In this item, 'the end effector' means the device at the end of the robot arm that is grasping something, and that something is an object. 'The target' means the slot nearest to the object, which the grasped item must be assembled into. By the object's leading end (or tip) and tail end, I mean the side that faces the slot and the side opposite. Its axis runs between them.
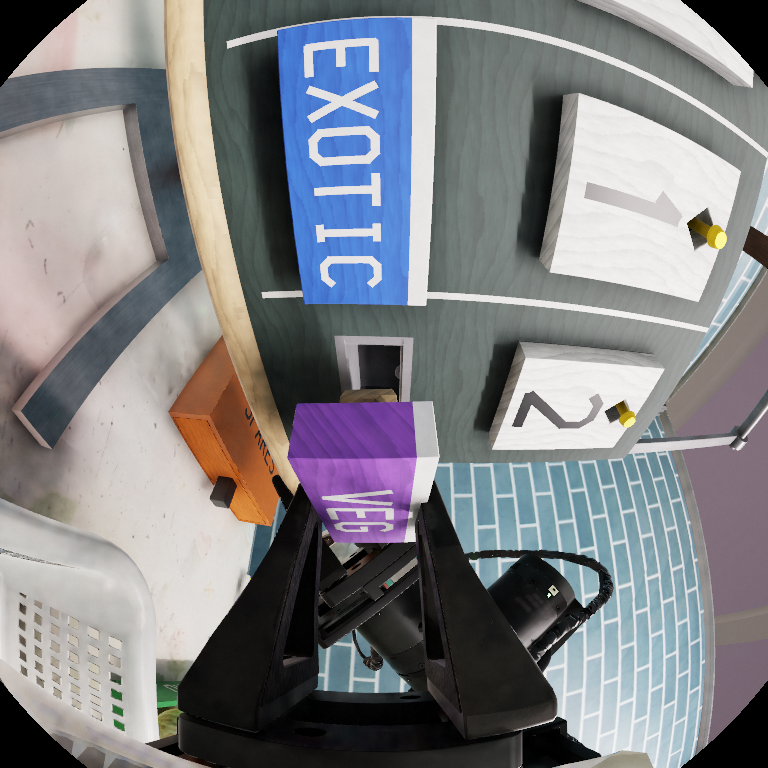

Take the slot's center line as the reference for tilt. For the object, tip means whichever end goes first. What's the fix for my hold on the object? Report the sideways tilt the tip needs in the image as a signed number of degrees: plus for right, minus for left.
5°
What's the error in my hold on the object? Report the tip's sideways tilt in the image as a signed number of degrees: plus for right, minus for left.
-5°
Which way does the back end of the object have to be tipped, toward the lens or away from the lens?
Toward the lens
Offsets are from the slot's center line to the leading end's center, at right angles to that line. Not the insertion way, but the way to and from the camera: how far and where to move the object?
2 mm closer to the camera
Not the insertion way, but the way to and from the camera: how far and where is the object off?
2 mm too far from the camera
